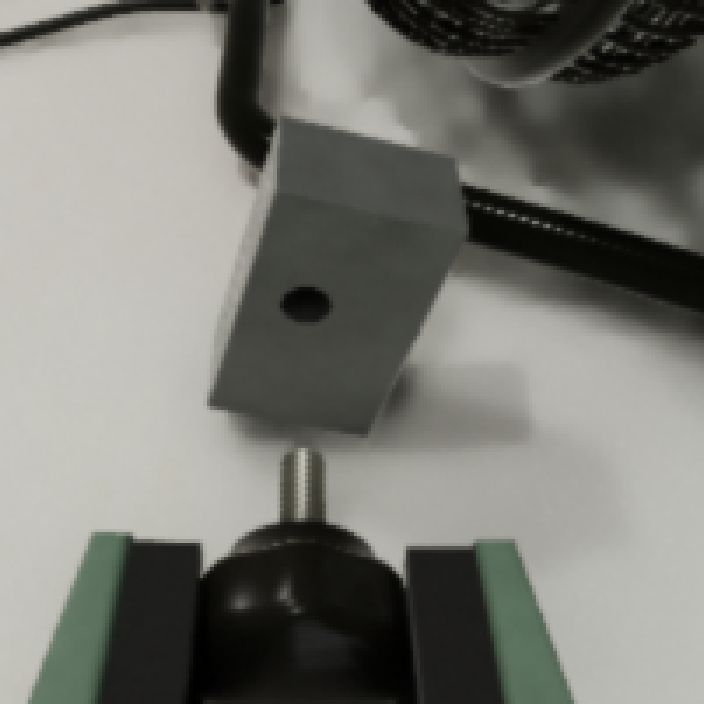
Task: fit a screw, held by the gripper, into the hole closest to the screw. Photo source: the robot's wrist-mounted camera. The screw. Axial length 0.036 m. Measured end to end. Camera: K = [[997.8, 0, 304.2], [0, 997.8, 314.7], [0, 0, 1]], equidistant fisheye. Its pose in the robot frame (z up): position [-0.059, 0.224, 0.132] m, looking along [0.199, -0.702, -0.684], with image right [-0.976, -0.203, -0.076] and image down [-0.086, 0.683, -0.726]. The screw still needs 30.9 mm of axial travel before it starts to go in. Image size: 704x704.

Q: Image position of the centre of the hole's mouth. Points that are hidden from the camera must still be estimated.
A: (306, 305)

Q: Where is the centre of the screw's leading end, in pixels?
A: (303, 464)

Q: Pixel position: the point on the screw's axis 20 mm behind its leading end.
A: (301, 587)

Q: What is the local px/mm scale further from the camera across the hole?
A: 4.8

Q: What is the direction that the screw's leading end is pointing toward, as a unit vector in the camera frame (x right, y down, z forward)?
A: [0.01, -0.61, 0.79]

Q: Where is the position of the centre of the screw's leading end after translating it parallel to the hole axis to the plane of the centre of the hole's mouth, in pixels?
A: (305, 303)

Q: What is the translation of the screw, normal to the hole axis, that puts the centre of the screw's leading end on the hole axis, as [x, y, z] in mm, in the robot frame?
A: [-0.1, 0.0, -0.5]

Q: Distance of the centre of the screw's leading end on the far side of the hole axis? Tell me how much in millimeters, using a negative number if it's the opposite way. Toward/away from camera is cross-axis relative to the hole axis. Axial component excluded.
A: -0.5

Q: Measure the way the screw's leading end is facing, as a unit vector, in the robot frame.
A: [0.20, -0.97, -0.10]

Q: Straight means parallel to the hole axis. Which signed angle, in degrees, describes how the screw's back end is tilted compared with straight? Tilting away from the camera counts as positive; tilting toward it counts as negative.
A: -6°

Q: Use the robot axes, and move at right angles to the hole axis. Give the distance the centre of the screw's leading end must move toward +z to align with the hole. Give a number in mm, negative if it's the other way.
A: -0.5

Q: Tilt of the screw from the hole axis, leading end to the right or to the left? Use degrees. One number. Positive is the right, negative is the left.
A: 0

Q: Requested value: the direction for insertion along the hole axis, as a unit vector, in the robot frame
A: [0.20, -0.98, 0.00]

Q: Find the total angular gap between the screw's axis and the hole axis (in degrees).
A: 6
